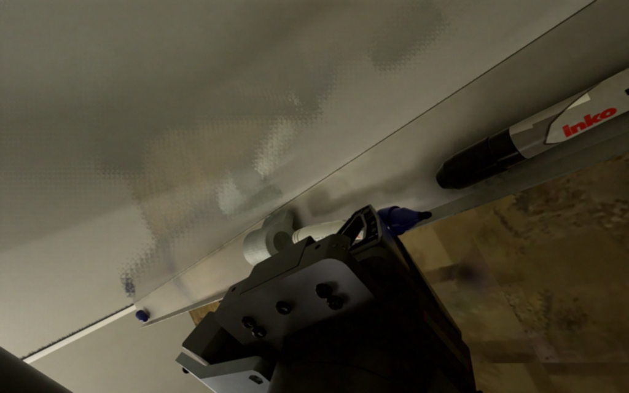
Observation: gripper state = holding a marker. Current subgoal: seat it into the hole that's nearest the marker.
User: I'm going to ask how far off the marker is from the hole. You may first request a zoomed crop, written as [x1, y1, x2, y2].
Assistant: [250, 190, 360, 300]
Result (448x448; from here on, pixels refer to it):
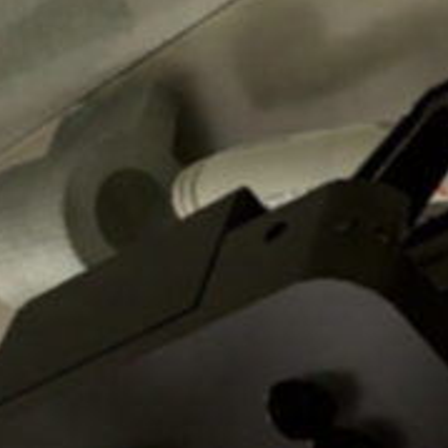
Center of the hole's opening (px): (133, 212)
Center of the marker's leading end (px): (198, 196)
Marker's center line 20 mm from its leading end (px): (256, 186)
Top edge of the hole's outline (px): (122, 168)
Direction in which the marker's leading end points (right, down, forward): [-0.59, 0.20, 0.78]
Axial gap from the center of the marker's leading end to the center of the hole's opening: 16.4 mm
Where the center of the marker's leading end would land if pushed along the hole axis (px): (152, 208)
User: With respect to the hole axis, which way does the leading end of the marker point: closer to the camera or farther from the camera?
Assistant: Farther
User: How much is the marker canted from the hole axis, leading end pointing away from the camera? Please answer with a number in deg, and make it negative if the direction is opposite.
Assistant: +4
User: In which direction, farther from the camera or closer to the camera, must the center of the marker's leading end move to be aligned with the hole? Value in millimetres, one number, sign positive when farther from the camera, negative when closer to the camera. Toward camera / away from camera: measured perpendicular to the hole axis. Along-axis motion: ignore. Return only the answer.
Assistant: -4.9
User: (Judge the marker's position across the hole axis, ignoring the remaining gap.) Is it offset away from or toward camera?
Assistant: Away
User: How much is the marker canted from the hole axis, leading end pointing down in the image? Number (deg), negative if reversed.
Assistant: -2
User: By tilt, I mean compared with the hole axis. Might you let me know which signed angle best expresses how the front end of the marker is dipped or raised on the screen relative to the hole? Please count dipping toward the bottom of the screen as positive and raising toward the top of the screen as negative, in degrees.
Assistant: -2°
